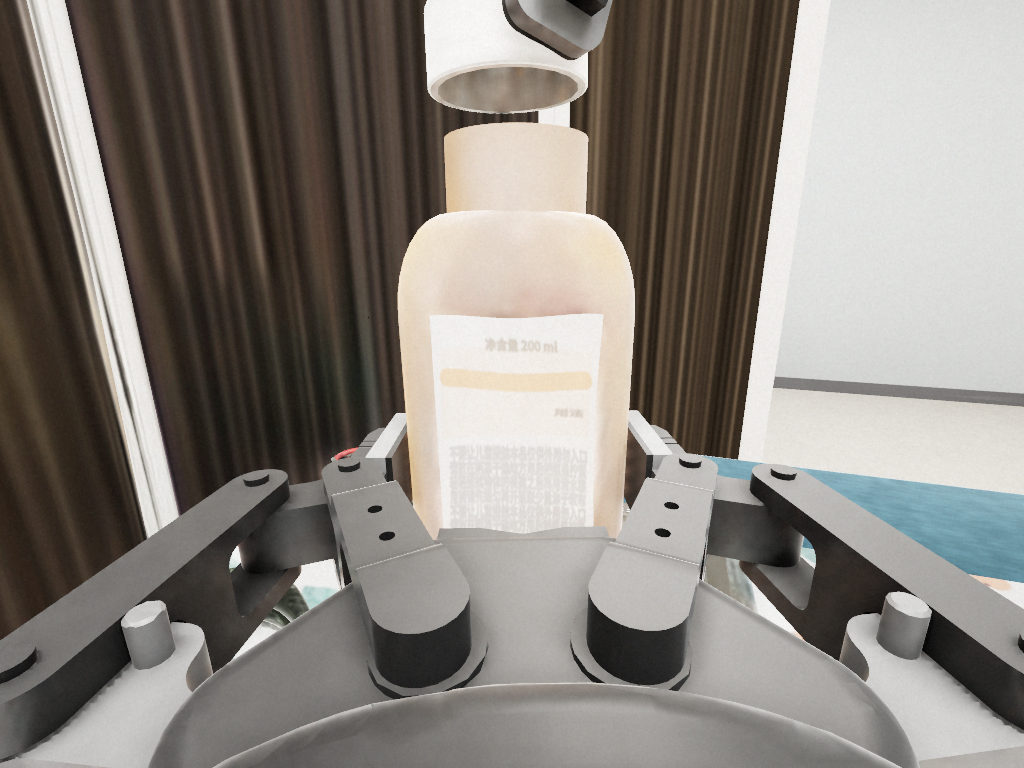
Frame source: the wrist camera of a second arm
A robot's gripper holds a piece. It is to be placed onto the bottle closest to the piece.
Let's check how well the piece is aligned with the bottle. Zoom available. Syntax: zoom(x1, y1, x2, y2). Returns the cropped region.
zoom(310, 0, 620, 310)
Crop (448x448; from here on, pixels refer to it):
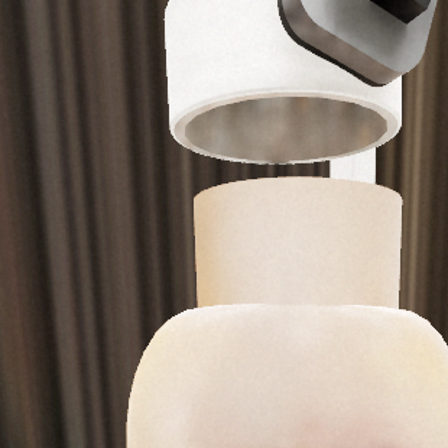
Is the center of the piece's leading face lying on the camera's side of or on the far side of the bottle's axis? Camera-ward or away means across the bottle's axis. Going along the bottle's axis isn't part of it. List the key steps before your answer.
Leading end at (286, 133), bottle at (297, 204)
Gap along the axis ≈ 12.7 mm
Pushed straight on, it lands at (286, 210)
Its miss has a component of 6.6 px away from the camera
Scale that way ≈ 1.22 px/mm
Offset = 6.6 / 1.22 = 5.4 mm
Final answer: Far side
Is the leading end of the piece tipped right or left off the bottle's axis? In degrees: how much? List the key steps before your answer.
Leading end at (286, 133)
10 mm back along its center line: (284, 69)
If it were straight, that would be at (285, 69)
The difference has a component of 1.0 px left
At about 5.66 px/mm, that's 1.0 / 5.66 = 0.2 mm
Its top leans asin(0.2 / 10) = 1° that way, so its leading end points right
Final answer: Right, 1°
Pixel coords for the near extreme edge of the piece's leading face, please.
(284, 90)
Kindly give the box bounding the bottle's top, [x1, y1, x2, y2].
[193, 176, 401, 224]
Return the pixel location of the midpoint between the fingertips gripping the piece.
(287, 73)
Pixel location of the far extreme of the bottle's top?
(296, 224)
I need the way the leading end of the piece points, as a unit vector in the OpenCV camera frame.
[0.03, 0.96, 0.28]
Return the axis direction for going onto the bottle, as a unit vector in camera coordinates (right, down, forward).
[0.01, 0.96, 0.27]
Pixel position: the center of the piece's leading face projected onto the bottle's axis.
(296, 123)
